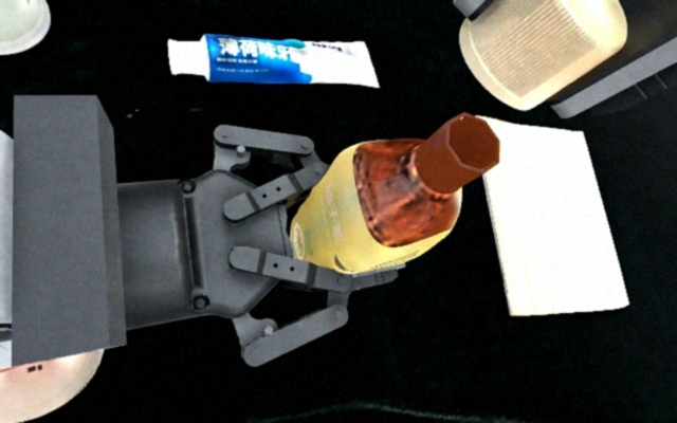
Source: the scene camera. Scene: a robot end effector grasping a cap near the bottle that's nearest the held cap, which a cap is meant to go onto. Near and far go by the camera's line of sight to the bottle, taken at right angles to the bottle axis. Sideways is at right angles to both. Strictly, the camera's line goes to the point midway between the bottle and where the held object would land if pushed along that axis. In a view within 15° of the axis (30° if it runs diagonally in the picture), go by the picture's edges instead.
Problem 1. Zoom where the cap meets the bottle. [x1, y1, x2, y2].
[280, 0, 630, 350]
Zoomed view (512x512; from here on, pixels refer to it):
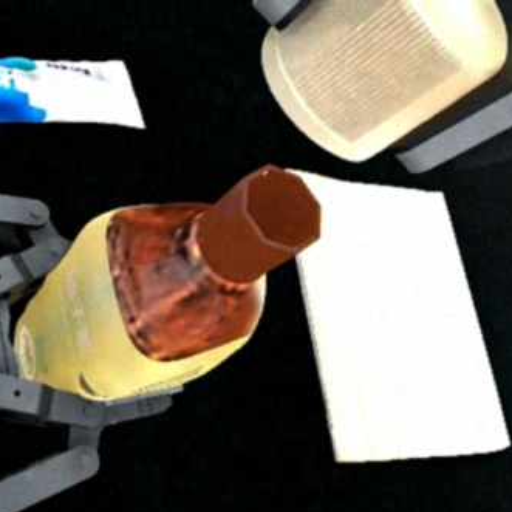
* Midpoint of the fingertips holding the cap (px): (376, 43)
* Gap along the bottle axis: 31 mm
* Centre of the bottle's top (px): (282, 208)
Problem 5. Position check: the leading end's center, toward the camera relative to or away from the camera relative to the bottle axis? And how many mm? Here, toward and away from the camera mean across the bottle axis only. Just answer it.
6 mm toward
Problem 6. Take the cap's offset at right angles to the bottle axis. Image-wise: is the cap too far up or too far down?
Too far up
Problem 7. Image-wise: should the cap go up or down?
Down
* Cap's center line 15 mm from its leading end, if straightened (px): (381, 35)
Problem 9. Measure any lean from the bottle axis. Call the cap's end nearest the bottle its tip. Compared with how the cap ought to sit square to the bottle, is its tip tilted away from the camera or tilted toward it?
Toward it
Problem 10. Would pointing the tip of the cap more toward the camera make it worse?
Yes
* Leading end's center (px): (319, 92)
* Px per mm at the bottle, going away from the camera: 3.0
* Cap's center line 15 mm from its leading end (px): (391, 37)
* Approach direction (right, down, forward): [-0.31, 0.29, 0.90]
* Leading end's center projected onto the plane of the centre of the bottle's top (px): (230, 174)
